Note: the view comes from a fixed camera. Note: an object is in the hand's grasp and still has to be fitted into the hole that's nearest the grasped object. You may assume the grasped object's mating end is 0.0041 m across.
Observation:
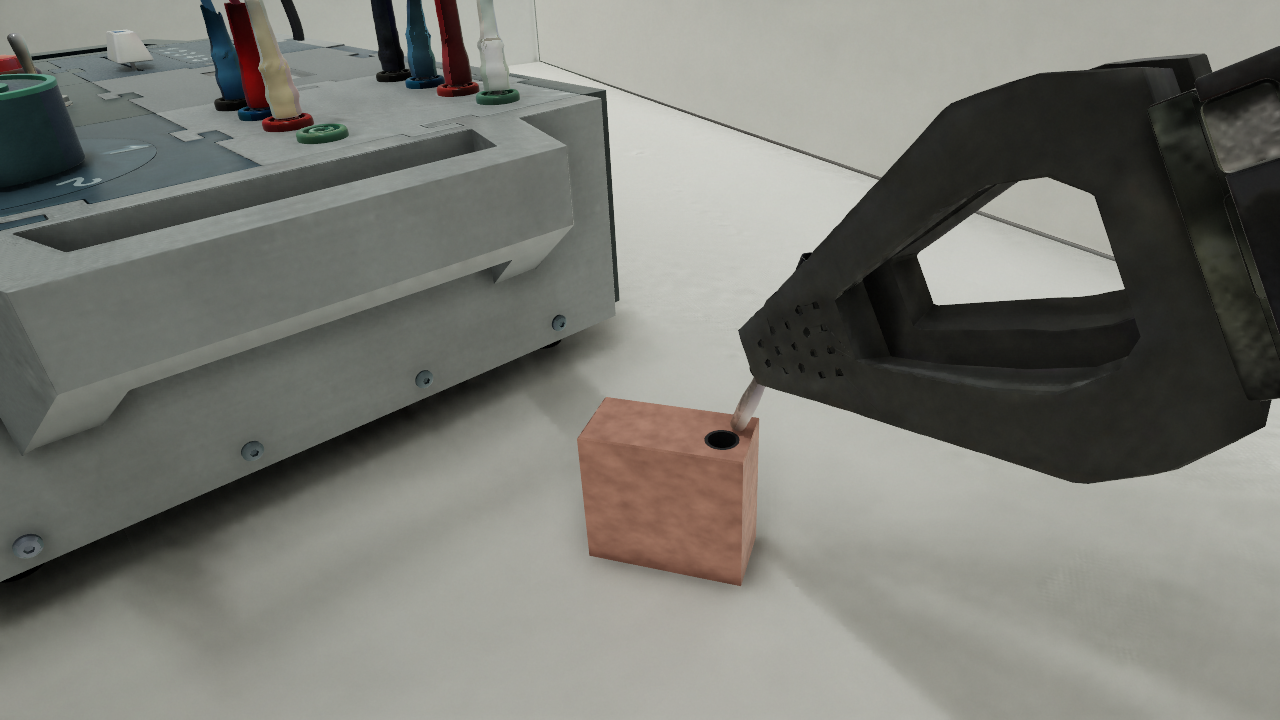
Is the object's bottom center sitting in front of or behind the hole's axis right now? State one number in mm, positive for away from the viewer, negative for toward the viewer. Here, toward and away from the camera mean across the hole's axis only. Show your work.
Bottom at (736, 428), hole at (721, 439)
Gap along the axis ≈ 0.8 mm
Pushed straight in, it lands at (736, 430)
Its miss has a component of 9.2 px away from the viewer
Scale that way ≈ 2.6 px/mm
Offset = 9.2 / 2.6 = 3.5 mm
So: 3.5

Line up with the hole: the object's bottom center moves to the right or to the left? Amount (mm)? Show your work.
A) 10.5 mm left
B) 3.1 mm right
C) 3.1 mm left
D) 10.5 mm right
Bottom at (736, 428), hole at (721, 439)
Gap along the axis ≈ 0.8 mm
Pushed straight in, it lands at (736, 430)
Its miss has a component of 14.2 px to the right
Scale that way ≈ 4.56 px/mm
Offset = 14.2 / 4.56 = 3.1 mm
So: C

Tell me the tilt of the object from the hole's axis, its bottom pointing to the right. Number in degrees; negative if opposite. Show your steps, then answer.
Bottom at (736, 428)
10 mm back along its center line: (751, 393)
If it were straight, that would be at (736, 389)
The difference has a component of 15.2 px to the right
At about 4.68 px/mm, that's 15.2 / 4.68 = 3.2 mm
Its top leans asin(3.2 / 10) = 19° that way, so its bottom points to the left
So: -19
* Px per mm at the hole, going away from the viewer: 2.6
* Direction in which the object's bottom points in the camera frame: [-0.27, 0.79, 0.55]
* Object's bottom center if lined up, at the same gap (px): (721, 436)
